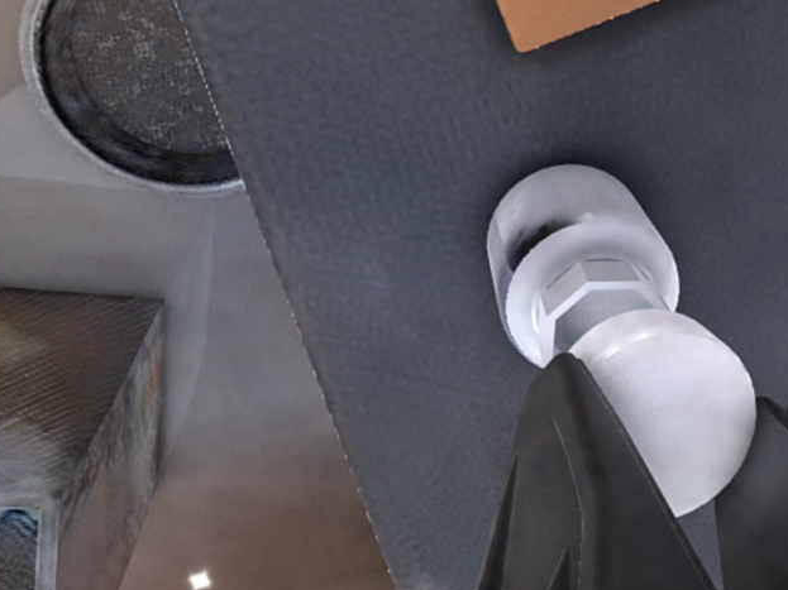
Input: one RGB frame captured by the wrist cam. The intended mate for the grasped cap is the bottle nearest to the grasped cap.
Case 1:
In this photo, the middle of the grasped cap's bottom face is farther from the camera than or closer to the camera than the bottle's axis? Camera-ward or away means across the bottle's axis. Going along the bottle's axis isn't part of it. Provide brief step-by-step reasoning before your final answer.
Leading end at [638, 398], bottle at [608, 339]
Gap along the axis ≈ 18.5 mm
Pushed straight on, it lands at [610, 333]
Its miss has a component of 4.4 px closer to the camera
Scale that way ≈ 5.28 px/mm
Offset = 4.4 / 5.28 = 0.8 mm
Answer: closer

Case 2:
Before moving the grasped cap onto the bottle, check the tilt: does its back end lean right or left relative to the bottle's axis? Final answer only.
right

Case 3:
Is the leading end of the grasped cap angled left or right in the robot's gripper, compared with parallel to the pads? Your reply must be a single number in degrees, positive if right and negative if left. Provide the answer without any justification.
0

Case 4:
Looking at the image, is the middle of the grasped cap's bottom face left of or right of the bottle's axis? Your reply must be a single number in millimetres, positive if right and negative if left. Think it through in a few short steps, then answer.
Leading end at [638, 398], bottle at [608, 339]
Gap along the axis ≈ 18.5 mm
Pushed straight on, it lands at [610, 333]
Its miss has a component of 3.4 px right
Scale that way ≈ 6.27 px/mm
Offset = 3.4 / 6.27 = 0.5 mm
Answer: 0.5

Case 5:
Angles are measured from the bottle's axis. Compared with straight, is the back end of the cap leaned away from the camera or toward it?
Toward the camera

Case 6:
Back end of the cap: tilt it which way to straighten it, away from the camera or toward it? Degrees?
Away from the camera, 9°
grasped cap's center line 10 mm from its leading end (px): [662, 427]
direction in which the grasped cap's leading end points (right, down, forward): [-0.28, -0.25, 0.93]
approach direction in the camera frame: [-0.22, -0.43, 0.88]
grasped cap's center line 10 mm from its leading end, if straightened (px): [656, 441]
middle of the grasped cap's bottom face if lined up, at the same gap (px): [636, 404]
